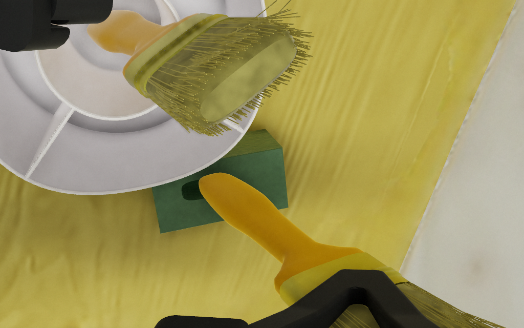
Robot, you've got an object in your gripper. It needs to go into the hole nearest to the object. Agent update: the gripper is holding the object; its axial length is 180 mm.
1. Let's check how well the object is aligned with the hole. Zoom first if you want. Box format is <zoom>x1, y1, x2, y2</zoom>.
<zoom>130, 110, 270, 250</zoom>
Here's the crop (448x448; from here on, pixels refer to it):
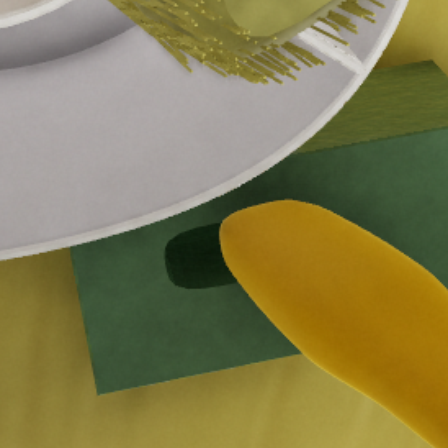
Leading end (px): (254, 219)
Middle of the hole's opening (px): (230, 252)
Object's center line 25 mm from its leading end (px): (312, 267)
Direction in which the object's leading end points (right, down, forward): [-0.43, -0.27, 0.86]
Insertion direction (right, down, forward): [-0.24, -0.32, 0.92]
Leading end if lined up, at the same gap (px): (236, 268)
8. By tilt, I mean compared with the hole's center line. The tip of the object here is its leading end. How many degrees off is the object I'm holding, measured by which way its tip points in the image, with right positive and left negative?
-12°
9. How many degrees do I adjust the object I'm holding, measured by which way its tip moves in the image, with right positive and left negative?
12°
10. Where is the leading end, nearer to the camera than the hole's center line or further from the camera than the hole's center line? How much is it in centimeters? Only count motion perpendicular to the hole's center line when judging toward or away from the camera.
0.7 cm nearer
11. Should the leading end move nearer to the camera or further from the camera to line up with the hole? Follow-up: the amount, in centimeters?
0.7 cm further
